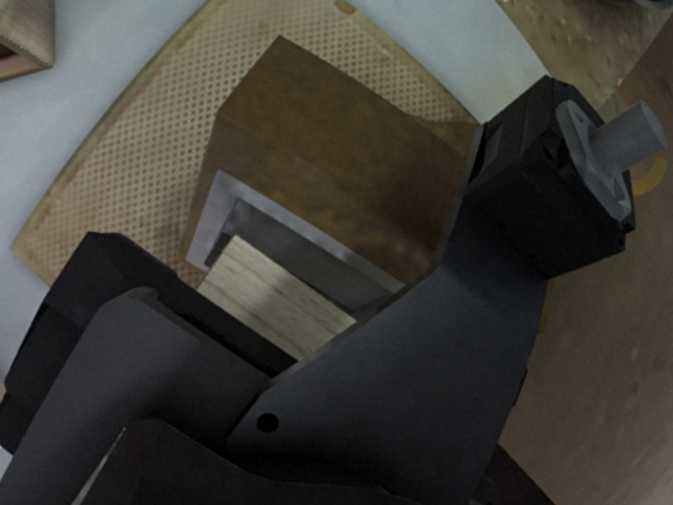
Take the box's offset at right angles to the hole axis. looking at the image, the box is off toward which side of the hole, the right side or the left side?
the right side
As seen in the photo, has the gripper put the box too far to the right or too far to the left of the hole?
It has put it too far to the right.
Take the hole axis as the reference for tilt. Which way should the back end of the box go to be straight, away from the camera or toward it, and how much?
Toward the camera, 2 degrees.
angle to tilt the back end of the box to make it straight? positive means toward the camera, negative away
+2°
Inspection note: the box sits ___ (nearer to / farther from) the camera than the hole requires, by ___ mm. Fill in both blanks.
Farther from, 4.1 mm
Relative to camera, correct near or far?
Near
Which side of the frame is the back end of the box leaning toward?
Left
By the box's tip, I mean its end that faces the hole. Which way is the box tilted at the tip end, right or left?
Right
